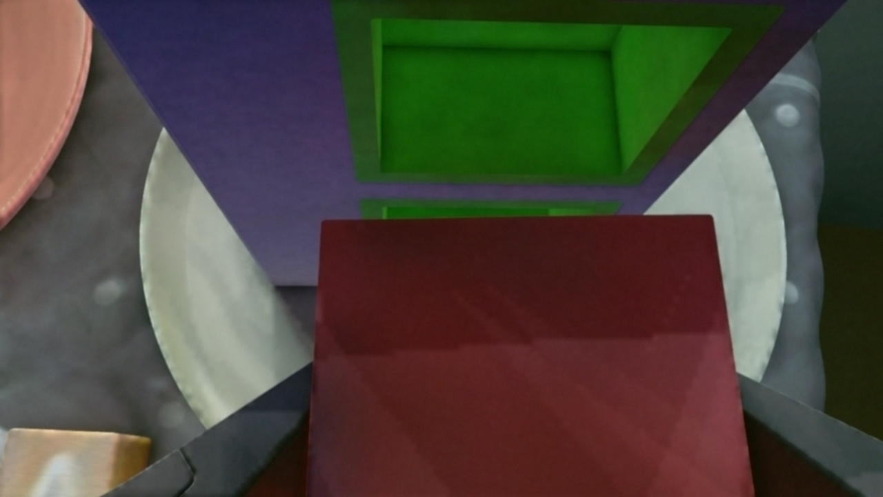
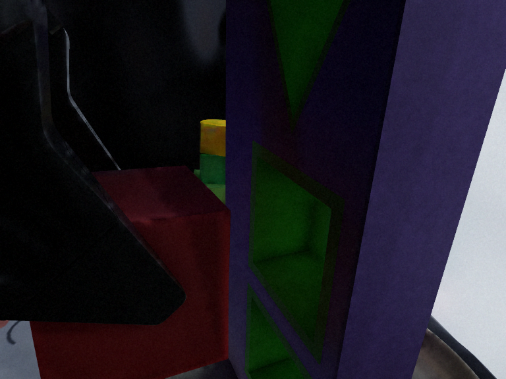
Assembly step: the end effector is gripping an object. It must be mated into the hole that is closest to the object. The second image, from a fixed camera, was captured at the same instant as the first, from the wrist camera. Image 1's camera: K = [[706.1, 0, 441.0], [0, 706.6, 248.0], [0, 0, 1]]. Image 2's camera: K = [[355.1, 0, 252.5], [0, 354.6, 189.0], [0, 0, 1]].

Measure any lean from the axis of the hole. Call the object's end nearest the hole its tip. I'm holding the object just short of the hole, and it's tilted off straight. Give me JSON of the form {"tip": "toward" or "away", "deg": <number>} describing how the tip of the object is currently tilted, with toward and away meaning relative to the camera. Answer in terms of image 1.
{"tip": "away", "deg": 2.0}

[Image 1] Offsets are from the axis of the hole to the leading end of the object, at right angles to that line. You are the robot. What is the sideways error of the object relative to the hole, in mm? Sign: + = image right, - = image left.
-4 mm

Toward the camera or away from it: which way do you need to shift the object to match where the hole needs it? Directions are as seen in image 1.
Away

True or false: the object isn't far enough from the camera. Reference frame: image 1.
True
